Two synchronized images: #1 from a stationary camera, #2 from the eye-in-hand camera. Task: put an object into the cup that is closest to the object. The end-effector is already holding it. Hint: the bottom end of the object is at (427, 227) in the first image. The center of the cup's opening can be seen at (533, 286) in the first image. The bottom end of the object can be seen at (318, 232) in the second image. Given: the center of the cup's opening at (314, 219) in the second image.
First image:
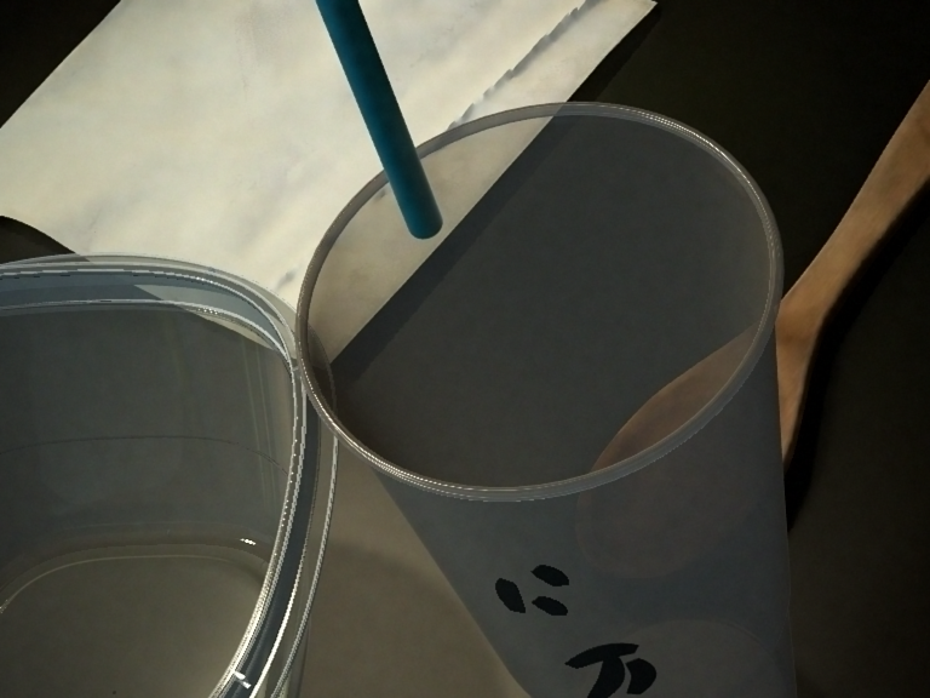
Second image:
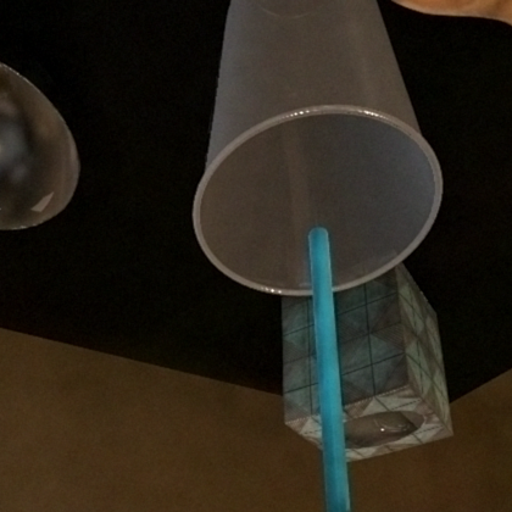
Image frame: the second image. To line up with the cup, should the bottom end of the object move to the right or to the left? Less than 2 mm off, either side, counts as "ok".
ok
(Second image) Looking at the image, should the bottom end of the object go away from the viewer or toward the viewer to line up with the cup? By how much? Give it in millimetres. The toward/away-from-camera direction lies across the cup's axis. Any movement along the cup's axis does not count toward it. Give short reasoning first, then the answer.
The second image: leading end at (318, 232), cup at (314, 219)
The first image: leading end at (427, 227), cup at (533, 286)
Let g be the gap along the axis, d the offset away from the second image's camera, and s the offset to the right in the second image
s ≈ 0.9 mm
In the second image it looks 4.6 mm out along the axis: 0.73 g + 0.69 d = 4.6
In the first image it looks -15.4 mm across the axis (right is positive): 0.98 d + 0.2 s = -15.4
Solving: g = 21.3 mm, d = -15.9 mm
Answer: 15.9 mm away
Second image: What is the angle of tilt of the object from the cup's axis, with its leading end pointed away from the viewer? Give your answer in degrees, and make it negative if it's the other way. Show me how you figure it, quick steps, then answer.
Leading end at (318, 232)
50 mm back along its center line: (326, 349)
If it were straight, that would be at (327, 350)
The difference has a component of 0.6 px toward the viewer
At about 1.62 px/mm, that's 0.6 / 1.62 = 0.4 mm
Its tail end leans asin(0.4 / 50) = 0° that way
Answer: 0
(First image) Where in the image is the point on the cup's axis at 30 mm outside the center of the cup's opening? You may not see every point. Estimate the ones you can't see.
(499, 187)
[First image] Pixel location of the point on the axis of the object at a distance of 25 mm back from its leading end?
(392, 141)
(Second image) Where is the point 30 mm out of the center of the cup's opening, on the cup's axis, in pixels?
(319, 280)
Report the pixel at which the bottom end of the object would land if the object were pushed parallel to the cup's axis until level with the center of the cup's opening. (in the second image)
(314, 188)
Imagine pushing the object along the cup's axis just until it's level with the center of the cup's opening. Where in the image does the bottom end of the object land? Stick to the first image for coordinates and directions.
(453, 297)
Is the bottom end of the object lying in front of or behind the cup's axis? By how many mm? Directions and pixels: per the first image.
4.5 mm behind
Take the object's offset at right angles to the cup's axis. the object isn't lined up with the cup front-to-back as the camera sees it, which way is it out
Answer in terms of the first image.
back, away from the camera
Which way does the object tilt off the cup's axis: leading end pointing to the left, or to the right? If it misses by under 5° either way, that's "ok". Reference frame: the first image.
ok
